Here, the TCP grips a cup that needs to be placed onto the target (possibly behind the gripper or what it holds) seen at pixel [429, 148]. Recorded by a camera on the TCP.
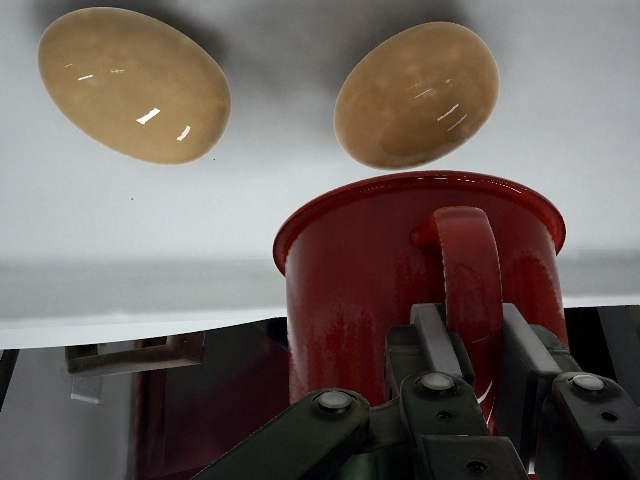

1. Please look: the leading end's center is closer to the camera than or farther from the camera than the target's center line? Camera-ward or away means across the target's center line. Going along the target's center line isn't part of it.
farther
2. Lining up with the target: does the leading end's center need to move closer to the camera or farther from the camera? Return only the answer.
closer
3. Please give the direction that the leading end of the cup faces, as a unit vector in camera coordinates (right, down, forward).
[-0.02, -0.89, 0.46]
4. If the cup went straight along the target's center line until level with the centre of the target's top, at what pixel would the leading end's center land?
(402, 167)
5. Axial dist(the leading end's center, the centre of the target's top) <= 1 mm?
no
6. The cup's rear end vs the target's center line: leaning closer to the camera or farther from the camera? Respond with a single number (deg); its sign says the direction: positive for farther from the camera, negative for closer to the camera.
0.6
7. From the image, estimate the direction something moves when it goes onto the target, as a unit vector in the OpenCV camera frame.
[-0.07, -0.87, 0.48]
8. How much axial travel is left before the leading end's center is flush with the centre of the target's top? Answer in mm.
29.9 mm
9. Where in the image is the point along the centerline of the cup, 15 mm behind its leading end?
(418, 286)
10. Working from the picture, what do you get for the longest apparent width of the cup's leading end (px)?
287 px
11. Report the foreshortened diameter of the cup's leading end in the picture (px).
130 px
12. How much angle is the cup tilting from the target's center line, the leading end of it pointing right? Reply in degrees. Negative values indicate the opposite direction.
3.2
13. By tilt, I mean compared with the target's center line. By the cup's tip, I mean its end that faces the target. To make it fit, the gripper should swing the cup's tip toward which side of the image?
Left
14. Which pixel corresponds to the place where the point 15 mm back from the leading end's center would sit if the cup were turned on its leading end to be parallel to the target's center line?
(420, 285)
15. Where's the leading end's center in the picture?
(414, 243)
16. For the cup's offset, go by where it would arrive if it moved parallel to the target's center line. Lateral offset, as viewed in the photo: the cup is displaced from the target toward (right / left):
Left
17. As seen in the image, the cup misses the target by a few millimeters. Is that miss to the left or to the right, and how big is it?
To the left, 9.8 mm
